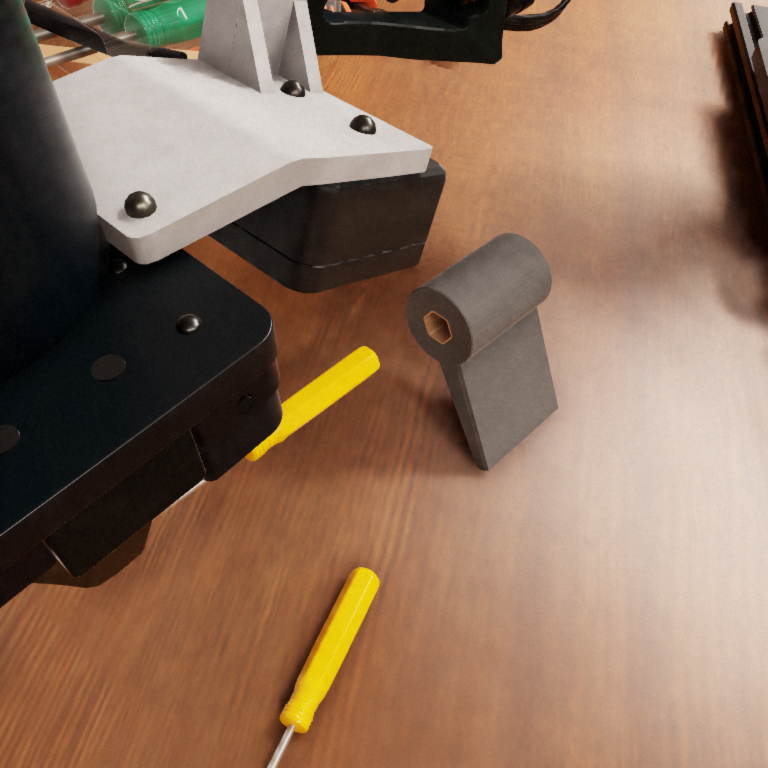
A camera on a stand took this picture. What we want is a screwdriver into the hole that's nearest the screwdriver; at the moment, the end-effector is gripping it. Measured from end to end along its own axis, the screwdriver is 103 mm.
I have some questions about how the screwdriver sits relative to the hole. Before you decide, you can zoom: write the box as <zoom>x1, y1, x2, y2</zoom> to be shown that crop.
<zoom>260, 250, 460, 450</zoom>
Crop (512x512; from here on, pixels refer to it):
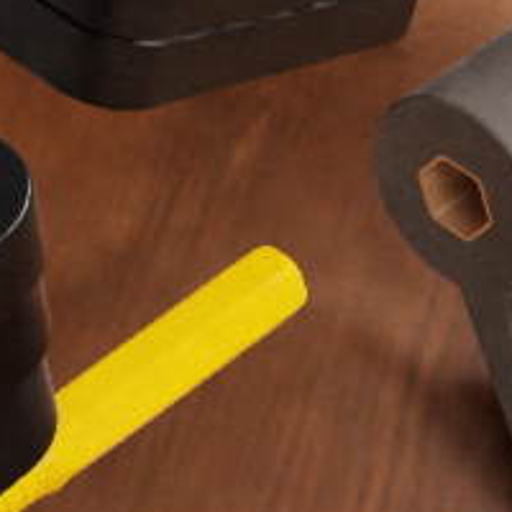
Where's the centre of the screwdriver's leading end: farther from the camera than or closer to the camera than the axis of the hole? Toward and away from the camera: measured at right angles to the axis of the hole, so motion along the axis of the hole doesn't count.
farther
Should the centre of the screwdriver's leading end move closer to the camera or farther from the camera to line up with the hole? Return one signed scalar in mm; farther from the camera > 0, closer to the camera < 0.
-1.6
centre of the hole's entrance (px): (455, 198)
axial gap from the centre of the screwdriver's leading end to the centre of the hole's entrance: 26.5 mm
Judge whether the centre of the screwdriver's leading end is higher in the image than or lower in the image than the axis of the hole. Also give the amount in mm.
4.6 mm higher
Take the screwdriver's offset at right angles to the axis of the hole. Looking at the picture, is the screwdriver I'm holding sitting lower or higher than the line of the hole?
higher
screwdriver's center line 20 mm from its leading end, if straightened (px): (170, 353)
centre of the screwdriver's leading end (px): (287, 272)
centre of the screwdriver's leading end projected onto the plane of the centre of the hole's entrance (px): (428, 173)
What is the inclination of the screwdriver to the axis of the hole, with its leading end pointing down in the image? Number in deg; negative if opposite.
-1
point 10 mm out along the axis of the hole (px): (403, 235)
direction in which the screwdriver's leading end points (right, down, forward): [0.68, -0.52, 0.52]
